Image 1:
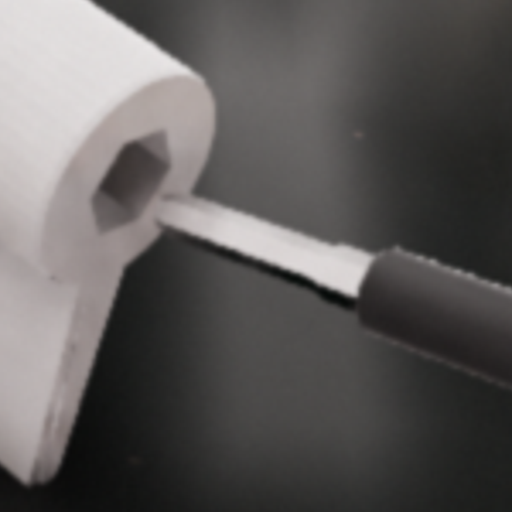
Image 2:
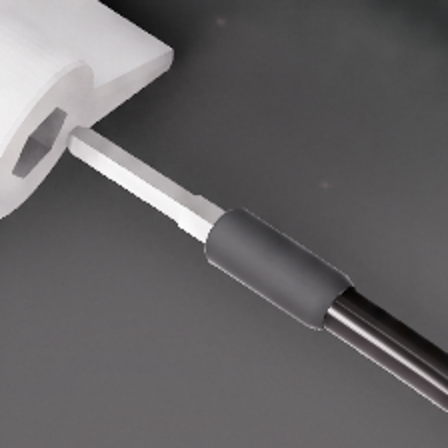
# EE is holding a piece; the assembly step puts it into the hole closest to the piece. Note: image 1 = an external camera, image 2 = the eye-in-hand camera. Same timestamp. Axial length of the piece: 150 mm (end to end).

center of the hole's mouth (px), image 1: (132, 182)
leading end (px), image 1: (161, 209)
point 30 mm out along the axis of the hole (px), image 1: (416, 388)
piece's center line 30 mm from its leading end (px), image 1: (482, 330)
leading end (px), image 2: (73, 135)
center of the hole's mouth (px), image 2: (40, 143)
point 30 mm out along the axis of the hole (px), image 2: (280, 291)
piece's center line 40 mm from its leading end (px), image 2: (367, 332)
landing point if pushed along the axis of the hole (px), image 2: (54, 124)
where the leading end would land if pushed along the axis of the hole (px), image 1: (142, 194)
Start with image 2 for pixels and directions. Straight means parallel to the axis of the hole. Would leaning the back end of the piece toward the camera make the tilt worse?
Yes
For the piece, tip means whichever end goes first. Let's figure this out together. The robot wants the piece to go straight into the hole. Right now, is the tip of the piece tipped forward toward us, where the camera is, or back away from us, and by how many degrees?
Back away from us, 14 degrees.
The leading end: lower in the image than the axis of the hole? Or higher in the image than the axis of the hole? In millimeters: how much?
higher, 2.7 mm
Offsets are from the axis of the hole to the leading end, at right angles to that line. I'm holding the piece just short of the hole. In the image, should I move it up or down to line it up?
down
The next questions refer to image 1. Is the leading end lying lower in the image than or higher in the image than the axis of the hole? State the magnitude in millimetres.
lower, 0.3 mm
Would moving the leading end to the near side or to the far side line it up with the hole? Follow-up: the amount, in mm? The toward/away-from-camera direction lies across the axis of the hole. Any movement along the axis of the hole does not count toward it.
near side, 2.7 mm
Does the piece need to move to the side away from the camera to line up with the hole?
No
